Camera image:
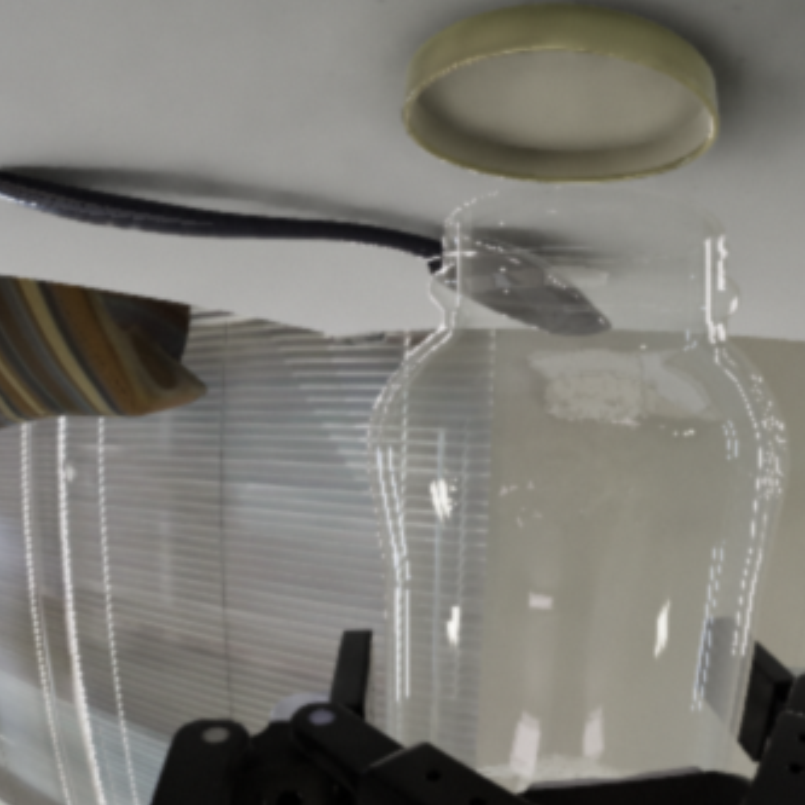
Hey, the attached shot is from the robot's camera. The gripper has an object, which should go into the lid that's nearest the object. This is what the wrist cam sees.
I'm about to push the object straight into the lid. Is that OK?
Not yet. Shift the object 4.9 mm left and 5.1 mm to the near side. Then slide it straight in.
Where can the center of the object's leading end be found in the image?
(584,227)
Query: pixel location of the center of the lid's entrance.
(560,129)
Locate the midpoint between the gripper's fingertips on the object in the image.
(536,636)
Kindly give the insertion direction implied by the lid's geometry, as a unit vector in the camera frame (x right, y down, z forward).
[0.03, -0.98, -0.18]
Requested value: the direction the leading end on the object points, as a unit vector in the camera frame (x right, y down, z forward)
[0.02, -0.98, -0.19]
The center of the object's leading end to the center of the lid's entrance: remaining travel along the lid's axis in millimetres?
21.1 mm
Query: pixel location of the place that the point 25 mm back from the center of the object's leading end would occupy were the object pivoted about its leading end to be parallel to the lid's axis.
(583,342)
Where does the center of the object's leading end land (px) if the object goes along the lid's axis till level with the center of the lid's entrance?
(584,139)
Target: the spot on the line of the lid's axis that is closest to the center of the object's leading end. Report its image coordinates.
(561,219)
